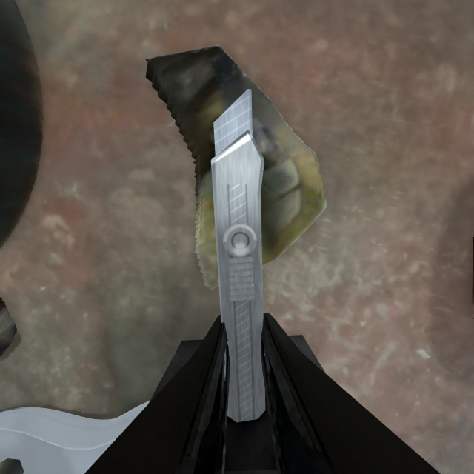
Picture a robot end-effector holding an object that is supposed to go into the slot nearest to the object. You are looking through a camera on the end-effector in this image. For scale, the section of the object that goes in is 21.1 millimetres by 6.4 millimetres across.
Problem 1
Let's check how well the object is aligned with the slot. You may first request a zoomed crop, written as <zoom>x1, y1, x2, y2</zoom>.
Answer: <zoom>130, 250, 320, 440</zoom>
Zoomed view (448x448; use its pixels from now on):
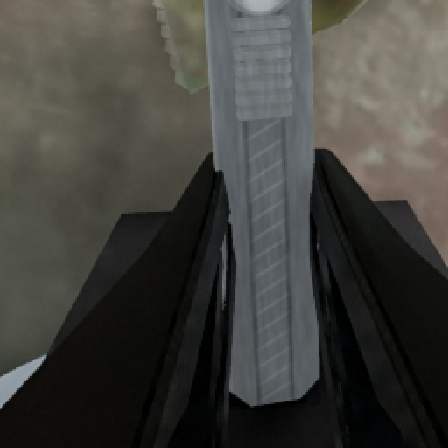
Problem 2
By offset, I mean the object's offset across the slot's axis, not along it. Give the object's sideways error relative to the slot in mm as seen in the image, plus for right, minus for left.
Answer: +3 mm
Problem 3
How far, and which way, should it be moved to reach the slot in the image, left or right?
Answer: 3 mm left
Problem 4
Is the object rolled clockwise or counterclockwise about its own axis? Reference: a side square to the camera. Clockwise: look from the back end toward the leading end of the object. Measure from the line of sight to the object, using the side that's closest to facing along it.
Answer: counterclockwise
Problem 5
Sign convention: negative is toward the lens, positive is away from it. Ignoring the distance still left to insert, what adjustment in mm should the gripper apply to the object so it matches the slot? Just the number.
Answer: 1
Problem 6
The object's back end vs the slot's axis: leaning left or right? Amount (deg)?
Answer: 1° right
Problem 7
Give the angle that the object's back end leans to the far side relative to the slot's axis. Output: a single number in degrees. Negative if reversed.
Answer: -7
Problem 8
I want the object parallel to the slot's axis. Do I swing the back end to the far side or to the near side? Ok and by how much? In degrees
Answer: 7° to the far side
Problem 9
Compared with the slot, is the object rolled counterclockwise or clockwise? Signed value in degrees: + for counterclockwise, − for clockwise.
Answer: 6
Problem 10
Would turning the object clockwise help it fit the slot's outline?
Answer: Yes.
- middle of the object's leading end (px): (273, 389)
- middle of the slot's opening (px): (261, 387)
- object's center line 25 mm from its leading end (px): (270, 298)
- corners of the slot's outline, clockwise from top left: (217, 373), (305, 369), (309, 402), (214, 406)
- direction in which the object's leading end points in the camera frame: [0.04, 0.99, 0.15]
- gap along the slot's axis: 1 mm
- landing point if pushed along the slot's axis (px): (273, 391)
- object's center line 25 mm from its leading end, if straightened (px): (267, 286)
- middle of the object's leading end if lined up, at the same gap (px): (261, 385)
